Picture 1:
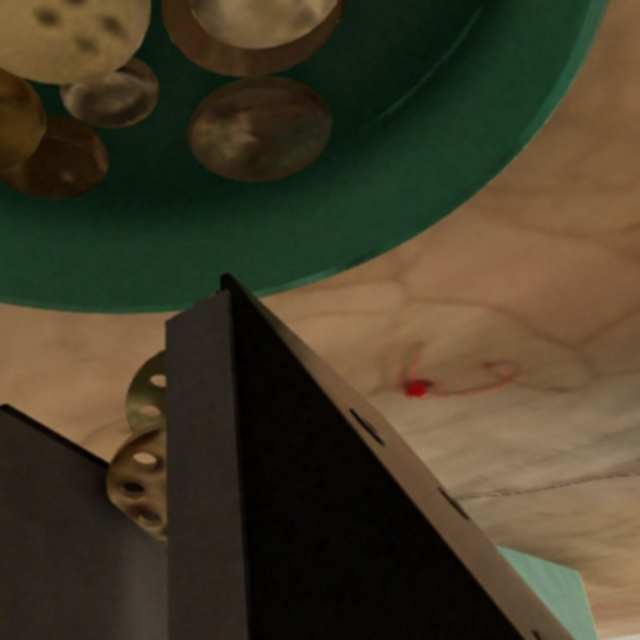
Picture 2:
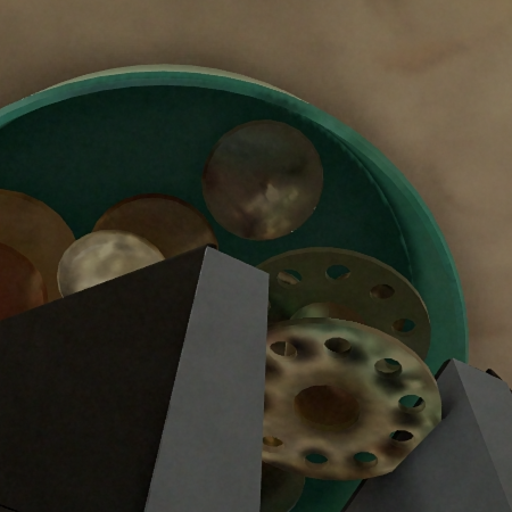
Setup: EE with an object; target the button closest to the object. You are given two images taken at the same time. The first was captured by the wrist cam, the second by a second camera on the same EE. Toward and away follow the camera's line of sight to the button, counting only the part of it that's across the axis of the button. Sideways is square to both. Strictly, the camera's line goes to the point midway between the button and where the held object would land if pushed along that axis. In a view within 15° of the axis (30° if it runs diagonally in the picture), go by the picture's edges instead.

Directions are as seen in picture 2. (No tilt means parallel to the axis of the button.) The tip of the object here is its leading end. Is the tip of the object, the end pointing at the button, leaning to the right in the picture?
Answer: Yes
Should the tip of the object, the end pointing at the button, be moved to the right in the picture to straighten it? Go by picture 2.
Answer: No
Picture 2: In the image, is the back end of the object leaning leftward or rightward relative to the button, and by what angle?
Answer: Leftward, 22.0°
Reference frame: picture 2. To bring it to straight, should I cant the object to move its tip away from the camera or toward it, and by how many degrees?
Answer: Tip away from the camera, 7.9°
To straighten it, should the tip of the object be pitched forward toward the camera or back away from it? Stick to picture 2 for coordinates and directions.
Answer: The tip should be pitched back away from the camera.
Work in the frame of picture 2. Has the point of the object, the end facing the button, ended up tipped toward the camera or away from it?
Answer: Toward the camera
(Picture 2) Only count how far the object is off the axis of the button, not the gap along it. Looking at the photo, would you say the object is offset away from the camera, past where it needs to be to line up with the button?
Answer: Yes
